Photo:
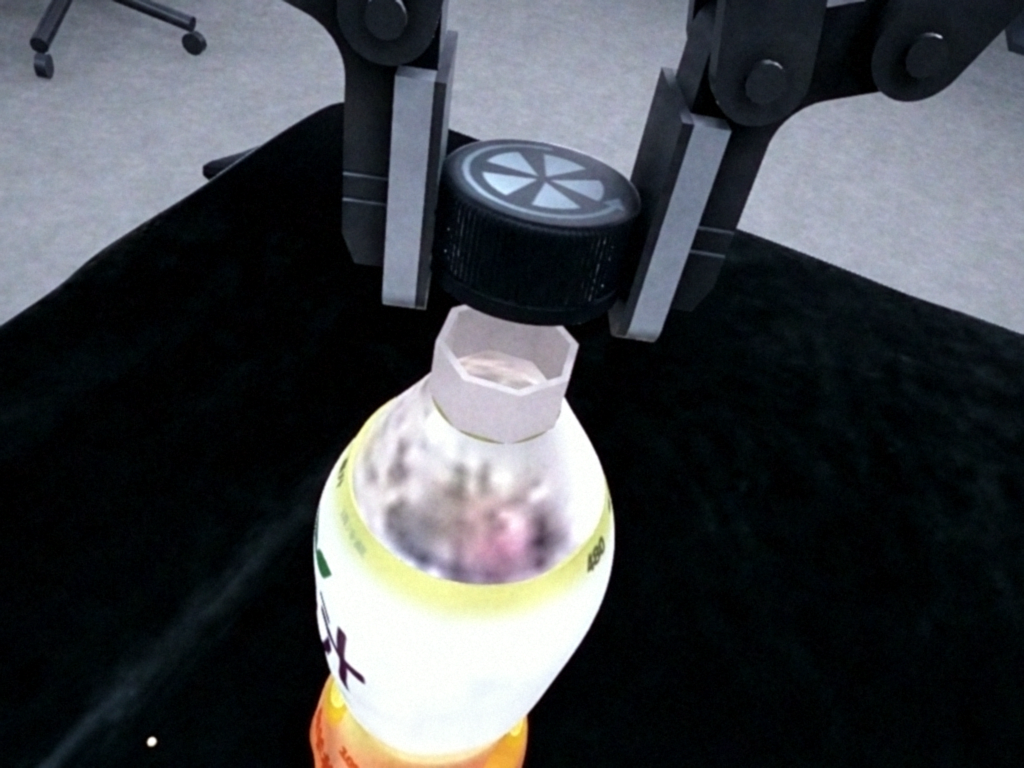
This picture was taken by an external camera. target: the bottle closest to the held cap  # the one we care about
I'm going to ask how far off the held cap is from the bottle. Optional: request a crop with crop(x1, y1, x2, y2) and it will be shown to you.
crop(360, 150, 670, 460)
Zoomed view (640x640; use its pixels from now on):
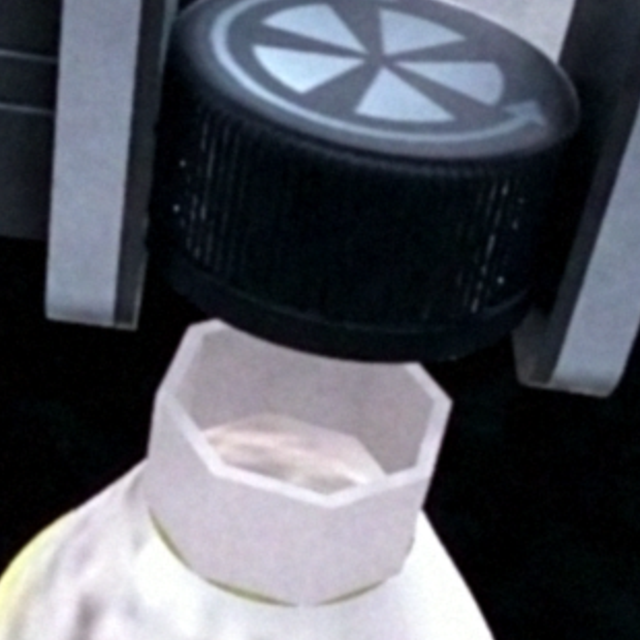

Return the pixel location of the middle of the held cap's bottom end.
(340, 248)

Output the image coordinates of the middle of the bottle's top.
(306, 398)

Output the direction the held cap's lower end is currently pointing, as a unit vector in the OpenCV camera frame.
[-0.17, 0.77, 0.62]

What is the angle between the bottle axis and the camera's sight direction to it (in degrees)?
48

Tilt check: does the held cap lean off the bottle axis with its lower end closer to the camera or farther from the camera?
closer

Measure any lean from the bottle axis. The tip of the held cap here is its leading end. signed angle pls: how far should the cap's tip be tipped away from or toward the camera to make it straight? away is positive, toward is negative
+6°

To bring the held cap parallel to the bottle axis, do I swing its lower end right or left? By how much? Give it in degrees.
1 deg left
